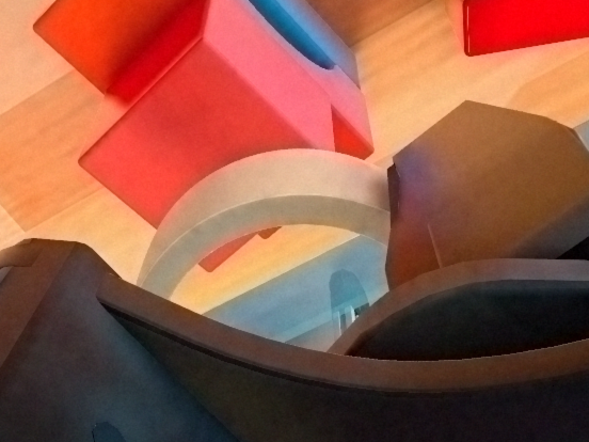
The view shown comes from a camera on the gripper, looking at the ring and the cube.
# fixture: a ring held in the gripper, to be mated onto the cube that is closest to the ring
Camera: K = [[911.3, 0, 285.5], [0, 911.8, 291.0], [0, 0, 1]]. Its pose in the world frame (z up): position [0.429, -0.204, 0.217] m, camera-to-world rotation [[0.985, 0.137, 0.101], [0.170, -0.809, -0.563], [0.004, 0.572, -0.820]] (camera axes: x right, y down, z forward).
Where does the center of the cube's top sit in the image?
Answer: [206, 166]
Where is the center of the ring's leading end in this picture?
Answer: [299, 299]
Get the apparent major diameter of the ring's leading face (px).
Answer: 317 px
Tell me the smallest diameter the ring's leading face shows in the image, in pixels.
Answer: 280 px
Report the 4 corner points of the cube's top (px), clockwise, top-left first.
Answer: [72, 164], [202, 36], [338, 169], [209, 277]
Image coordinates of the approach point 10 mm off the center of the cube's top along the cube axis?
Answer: [201, 198]
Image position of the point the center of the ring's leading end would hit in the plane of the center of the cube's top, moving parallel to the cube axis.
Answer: [296, 181]
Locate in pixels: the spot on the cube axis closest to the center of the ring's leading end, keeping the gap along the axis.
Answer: [188, 283]
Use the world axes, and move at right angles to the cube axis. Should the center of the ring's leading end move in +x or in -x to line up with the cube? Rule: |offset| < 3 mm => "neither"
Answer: -x
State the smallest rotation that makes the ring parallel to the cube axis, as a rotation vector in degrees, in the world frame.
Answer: [8, 1, 0]
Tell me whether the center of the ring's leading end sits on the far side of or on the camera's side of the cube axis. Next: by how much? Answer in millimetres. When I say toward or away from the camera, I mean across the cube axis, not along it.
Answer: far side, 1.5 mm
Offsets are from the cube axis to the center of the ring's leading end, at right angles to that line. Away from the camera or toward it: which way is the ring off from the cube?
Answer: away
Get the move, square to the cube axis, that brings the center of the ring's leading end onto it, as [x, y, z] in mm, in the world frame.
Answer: [-14.4, 0.1, 0.0]
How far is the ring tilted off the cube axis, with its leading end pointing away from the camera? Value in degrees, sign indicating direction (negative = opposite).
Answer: +8
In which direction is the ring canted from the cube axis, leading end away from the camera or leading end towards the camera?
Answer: away
